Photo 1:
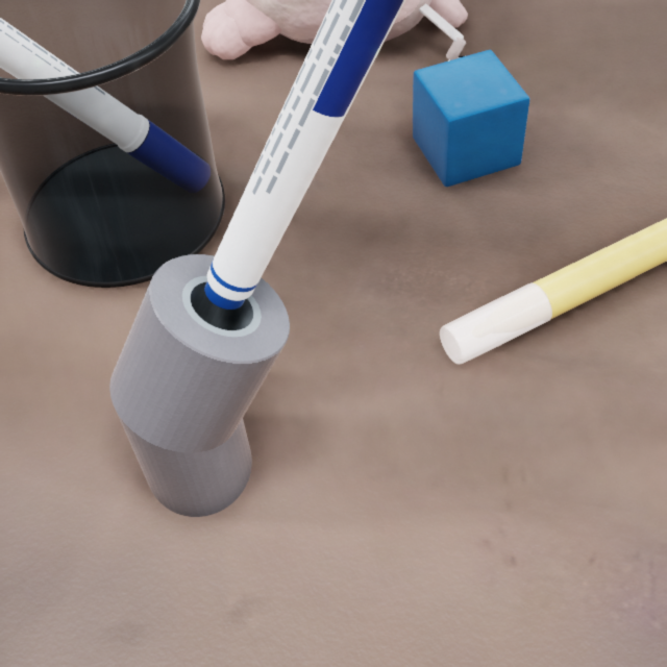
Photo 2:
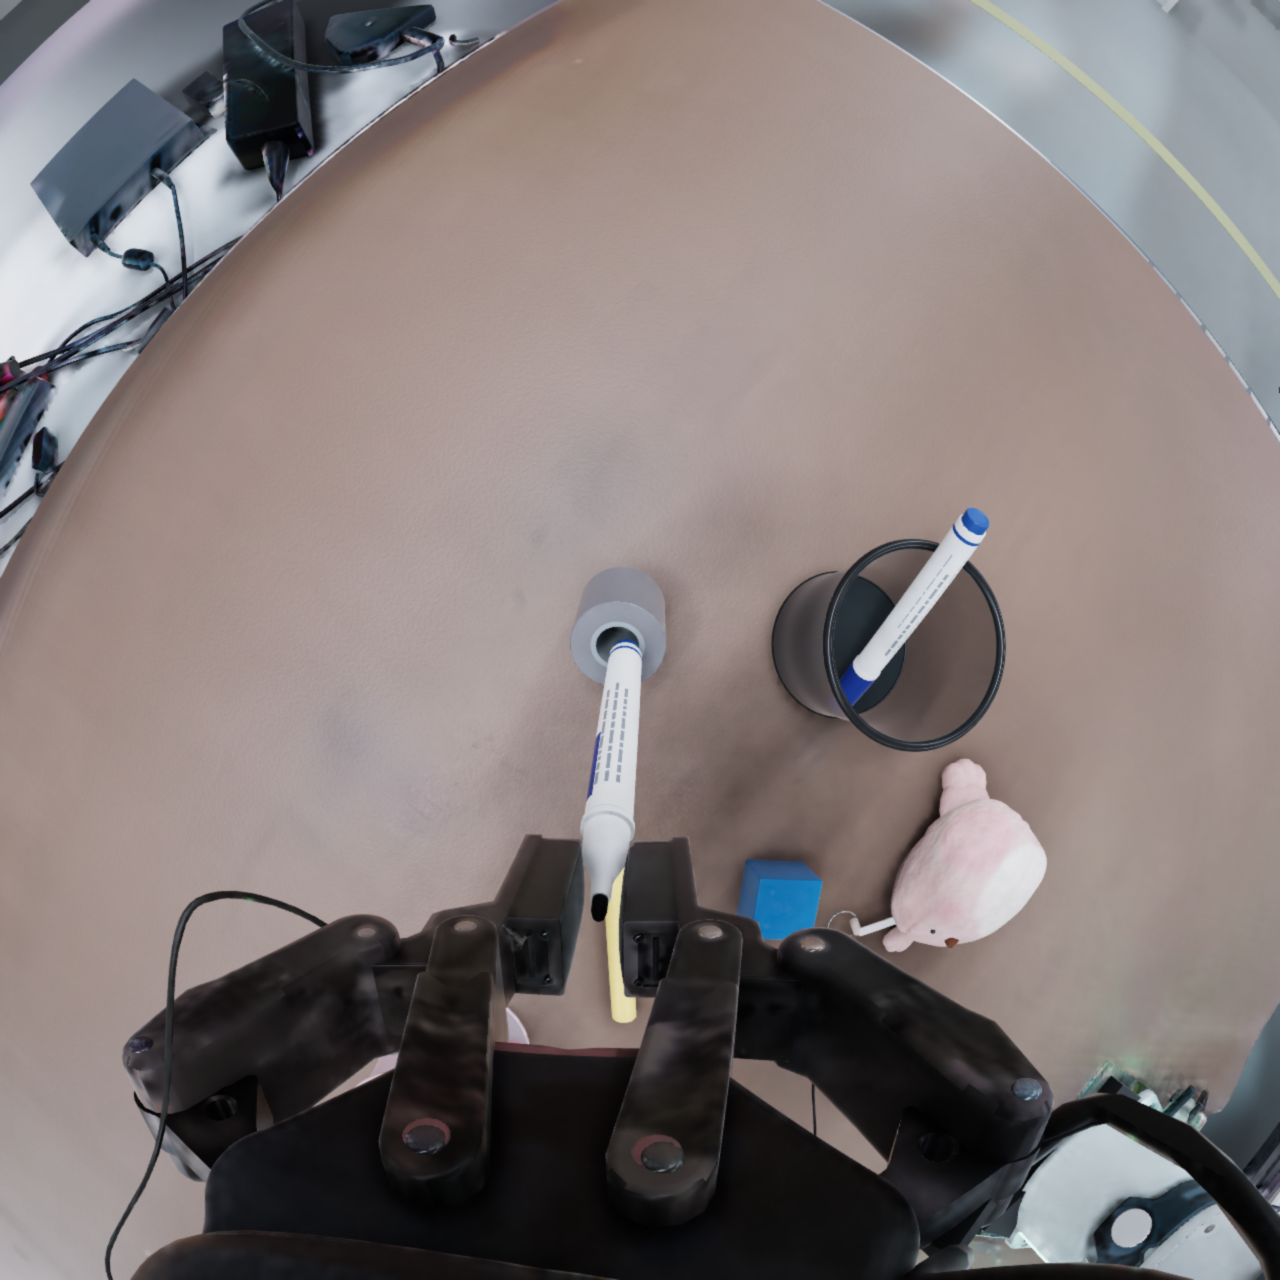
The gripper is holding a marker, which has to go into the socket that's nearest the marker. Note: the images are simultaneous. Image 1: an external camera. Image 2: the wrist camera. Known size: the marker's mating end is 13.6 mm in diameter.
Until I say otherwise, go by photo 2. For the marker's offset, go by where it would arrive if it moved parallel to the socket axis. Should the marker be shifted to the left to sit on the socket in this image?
Yes

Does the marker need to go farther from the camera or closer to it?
Closer to the camera, by 1.7 mm.

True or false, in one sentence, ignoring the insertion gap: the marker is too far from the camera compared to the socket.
True, it is too far from the camera.
